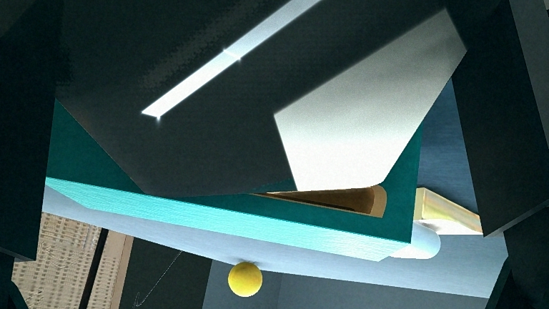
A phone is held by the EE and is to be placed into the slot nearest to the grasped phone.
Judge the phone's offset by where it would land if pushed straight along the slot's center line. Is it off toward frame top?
No
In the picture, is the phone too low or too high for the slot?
It's too low in the picture.
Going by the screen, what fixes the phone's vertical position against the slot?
Bring it higher
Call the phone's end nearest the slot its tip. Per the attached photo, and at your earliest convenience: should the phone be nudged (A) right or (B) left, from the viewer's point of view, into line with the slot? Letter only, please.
B
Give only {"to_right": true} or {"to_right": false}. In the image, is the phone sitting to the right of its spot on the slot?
{"to_right": true}
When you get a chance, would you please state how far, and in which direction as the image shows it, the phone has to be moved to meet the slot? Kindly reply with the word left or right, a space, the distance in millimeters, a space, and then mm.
left 1.1 mm
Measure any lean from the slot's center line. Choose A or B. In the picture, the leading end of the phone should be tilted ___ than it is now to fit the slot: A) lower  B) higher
B
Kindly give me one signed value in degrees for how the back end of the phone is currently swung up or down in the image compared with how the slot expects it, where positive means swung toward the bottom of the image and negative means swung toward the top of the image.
-2°
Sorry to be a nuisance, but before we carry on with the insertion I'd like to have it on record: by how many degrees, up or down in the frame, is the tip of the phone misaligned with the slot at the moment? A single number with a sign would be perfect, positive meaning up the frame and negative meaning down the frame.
-2°
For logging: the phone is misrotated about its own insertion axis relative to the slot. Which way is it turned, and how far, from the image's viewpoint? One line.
counterclockwise 13 degrees
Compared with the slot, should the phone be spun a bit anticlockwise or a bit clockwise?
clockwise
